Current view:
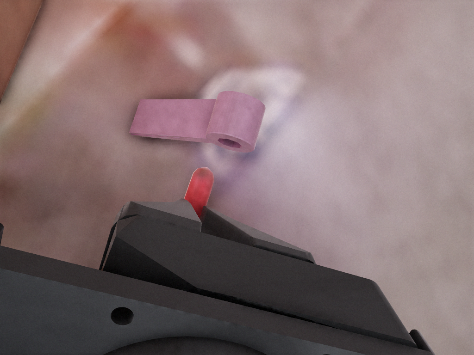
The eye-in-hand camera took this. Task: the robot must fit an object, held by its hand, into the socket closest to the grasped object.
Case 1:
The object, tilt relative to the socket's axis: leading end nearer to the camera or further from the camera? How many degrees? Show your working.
If it were straight, the object would be seen about 78° from end-on
It's seen about 93° from end-on
Its tail end leans 93 - 78 = 15° further from the camera, so its leading end points nearer to the camera
Answer: nearer, 15°
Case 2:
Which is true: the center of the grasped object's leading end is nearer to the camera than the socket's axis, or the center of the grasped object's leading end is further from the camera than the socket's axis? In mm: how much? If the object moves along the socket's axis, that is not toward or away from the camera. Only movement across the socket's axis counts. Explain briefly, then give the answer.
Leading end at (206, 166), socket at (229, 143)
Gap along the axis ≈ 13.2 mm
Pushed straight in, it lands at (215, 137)
Its miss has a component of 1.2 px nearer to the camera
Scale that way ≈ 0.64 px/mm
Offset = 1.2 / 0.64 = 1.9 mm
Answer: nearer, 1.9 mm
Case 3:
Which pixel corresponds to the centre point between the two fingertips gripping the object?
(189, 215)
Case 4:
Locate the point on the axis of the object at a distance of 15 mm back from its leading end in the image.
(195, 200)
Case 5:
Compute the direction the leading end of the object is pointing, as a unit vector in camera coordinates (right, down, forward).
[0.30, -0.95, -0.05]
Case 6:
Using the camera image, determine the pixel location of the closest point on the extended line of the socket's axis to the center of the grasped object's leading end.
(221, 172)
